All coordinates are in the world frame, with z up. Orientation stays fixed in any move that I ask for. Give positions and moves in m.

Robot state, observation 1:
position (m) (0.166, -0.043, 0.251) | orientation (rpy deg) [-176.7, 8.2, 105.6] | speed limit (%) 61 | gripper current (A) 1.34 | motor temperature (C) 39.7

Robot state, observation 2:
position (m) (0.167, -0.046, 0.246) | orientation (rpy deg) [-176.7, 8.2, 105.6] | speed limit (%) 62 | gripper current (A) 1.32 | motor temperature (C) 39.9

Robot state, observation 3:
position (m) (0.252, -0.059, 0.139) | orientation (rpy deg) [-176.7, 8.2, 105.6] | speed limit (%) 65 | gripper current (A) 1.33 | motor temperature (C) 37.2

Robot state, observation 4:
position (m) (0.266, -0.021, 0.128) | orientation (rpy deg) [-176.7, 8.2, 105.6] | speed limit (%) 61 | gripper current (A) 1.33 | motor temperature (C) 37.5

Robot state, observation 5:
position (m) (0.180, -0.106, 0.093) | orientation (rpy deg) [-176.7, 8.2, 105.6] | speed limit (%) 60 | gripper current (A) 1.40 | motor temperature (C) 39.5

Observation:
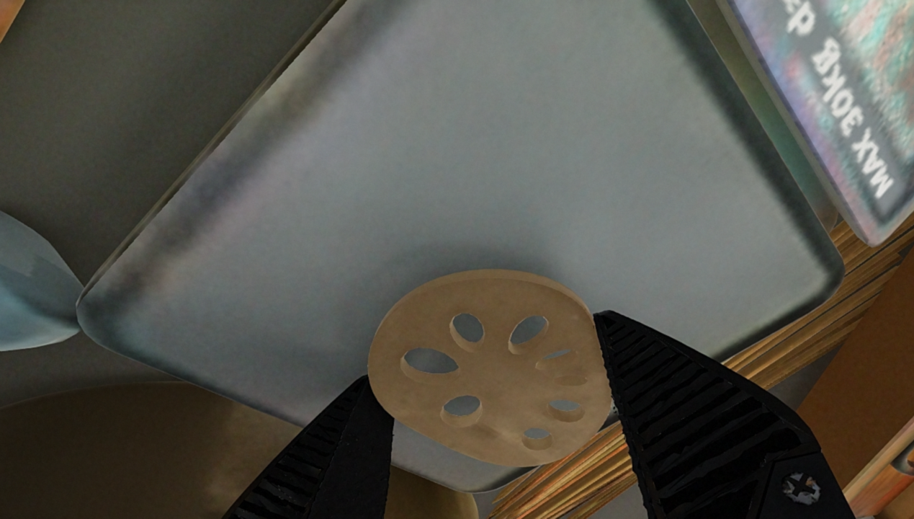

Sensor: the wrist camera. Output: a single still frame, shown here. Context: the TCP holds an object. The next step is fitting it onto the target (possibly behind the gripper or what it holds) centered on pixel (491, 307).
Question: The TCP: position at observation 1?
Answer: (0.166, -0.043, 0.251)

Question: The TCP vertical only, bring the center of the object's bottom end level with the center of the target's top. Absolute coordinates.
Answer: (0.180, -0.106, 0.078)
